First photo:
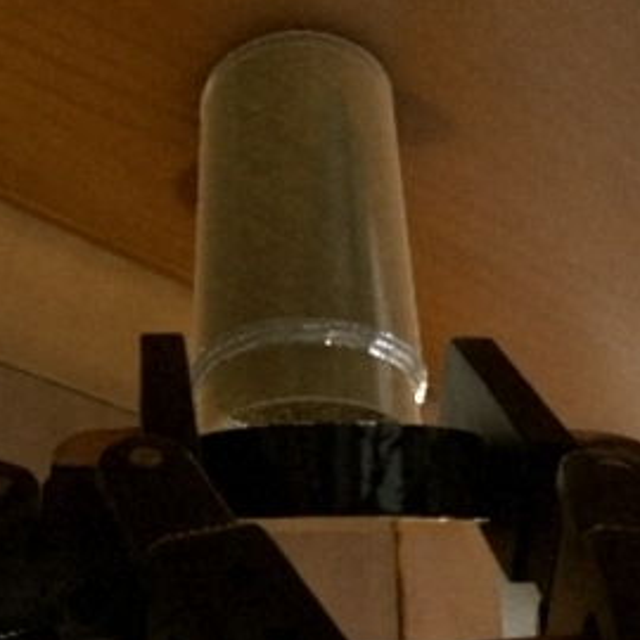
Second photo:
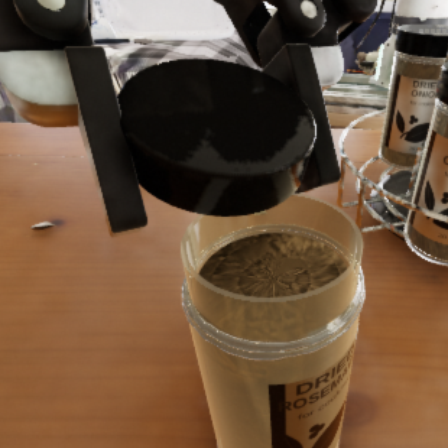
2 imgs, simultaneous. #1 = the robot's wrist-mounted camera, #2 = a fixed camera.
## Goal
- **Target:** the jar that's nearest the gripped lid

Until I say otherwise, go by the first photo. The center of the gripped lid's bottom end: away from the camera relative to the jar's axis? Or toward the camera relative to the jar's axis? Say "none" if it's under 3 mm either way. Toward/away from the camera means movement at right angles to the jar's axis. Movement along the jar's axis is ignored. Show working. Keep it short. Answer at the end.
The first photo: leading end at (328, 442), jar at (308, 451)
The second photo: leading end at (219, 149), jar at (272, 236)
Let g be the gap along the axis, d the offset away from the first photo's camera, and s the offset to the right in the first photo
s ≈ 3.4 mm
In the first photo it looks -1.3 mm out along the axis: 0.9 g + 0.44 d = -1.3
In the second photo it looks 22.4 mm out along the axis: 0.8 g - 0.47 d + 0.36 s = 22.4
Solving: g = 11.2 mm, d = -25.9 mm
Answer: toward
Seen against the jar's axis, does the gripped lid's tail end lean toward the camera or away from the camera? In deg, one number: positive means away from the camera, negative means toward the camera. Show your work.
If it were straight, the gripped lid would be seen about 64° from end-on
It's seen about 83° from end-on
Its tail end leans 83 - 64 = 19° away from the camera, so its leading end points toward the camera
Answer: 19
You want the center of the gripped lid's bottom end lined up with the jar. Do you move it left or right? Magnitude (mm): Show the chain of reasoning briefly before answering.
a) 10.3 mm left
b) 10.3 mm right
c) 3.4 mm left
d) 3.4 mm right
Leading end at (328, 442), jar at (308, 451)
Gap along the axis ≈ 11.2 mm
Pushed straight on, it lands at (325, 379)
Its miss has a component of 20.4 px right
Scale that way ≈ 5.96 px/mm
Offset = 20.4 / 5.96 = 3.4 mm
Answer: c
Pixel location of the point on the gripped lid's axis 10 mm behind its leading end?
(332, 509)
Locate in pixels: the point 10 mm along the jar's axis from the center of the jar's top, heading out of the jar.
(310, 503)
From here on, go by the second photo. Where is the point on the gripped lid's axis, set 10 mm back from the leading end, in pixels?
(222, 116)
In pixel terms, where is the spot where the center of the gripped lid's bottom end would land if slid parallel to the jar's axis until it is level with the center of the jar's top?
(223, 188)
